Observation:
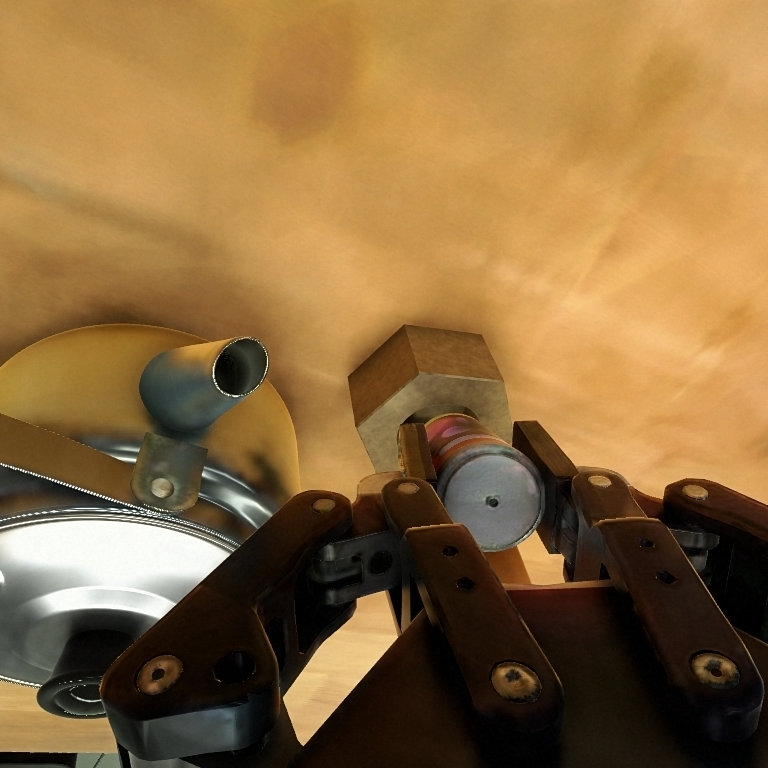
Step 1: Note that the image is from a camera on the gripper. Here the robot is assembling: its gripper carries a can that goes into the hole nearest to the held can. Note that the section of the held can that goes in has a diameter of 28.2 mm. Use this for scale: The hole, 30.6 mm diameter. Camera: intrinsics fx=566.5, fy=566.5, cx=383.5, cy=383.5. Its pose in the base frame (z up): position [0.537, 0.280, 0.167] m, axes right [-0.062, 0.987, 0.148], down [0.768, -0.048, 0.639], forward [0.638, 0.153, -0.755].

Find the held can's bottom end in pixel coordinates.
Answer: [452, 451]
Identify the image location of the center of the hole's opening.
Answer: [438, 434]
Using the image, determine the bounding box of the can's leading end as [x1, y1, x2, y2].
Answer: [412, 412, 492, 489]
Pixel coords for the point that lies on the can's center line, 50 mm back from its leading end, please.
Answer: [480, 496]
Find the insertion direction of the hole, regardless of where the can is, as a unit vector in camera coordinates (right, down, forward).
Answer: [-0.15, -0.64, 0.75]
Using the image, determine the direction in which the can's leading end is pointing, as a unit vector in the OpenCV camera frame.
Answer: [-0.02, -0.11, 0.99]
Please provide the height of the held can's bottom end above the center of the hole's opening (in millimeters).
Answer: 10.1 mm
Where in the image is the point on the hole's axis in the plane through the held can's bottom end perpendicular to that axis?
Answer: [445, 455]
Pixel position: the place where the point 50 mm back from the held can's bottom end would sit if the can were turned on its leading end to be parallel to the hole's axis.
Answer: [495, 582]
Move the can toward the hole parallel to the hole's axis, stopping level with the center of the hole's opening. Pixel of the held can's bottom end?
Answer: [445, 430]
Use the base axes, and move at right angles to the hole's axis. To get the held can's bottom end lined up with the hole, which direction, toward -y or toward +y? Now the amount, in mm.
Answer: -y, 2.5 mm
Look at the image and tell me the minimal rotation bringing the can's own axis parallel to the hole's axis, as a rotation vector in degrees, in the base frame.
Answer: [-8, 33, 0]
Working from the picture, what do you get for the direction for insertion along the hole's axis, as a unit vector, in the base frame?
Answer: [0.00, 0.00, -1.00]
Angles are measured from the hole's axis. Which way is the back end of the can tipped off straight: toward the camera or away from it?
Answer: The back end is tipped toward the camera.
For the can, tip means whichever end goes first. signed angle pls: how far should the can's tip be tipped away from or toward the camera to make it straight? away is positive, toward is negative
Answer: -34.2°
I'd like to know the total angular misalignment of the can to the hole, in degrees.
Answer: 34.3°
